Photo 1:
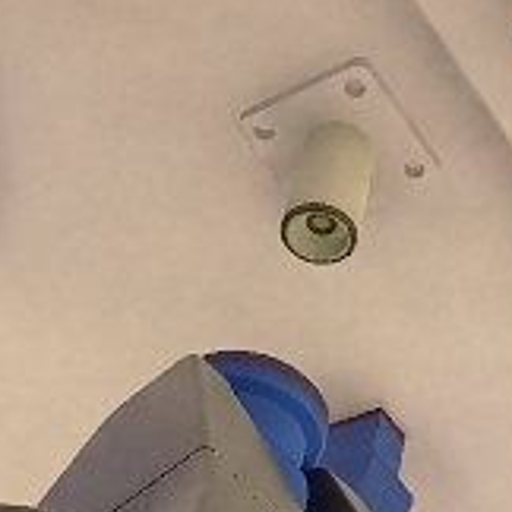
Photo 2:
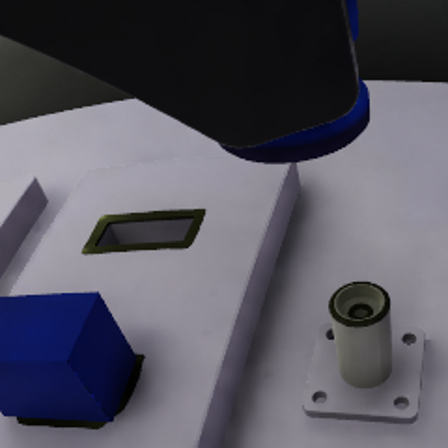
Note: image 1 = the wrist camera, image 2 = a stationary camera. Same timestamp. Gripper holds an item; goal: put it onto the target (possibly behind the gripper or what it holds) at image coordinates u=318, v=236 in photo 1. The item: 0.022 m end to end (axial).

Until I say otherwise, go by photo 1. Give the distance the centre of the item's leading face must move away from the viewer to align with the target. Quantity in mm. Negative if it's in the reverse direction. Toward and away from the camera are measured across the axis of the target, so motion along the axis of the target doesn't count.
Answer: 7.0
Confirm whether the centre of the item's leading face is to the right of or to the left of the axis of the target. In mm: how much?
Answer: left, 2.5 mm
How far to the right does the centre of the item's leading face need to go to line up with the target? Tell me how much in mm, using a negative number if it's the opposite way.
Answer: 2.5
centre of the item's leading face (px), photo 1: (251, 402)
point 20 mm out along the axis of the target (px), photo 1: (287, 368)
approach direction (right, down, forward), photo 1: [0.18, -0.71, 0.69]
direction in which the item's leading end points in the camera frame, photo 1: [0.19, -0.70, 0.68]
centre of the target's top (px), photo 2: (359, 301)
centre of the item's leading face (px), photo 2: (292, 124)
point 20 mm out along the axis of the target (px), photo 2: (346, 182)
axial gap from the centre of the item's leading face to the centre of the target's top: 31.8 mm
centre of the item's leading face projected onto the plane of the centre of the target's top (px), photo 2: (328, 337)
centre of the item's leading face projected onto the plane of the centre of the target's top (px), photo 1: (307, 181)
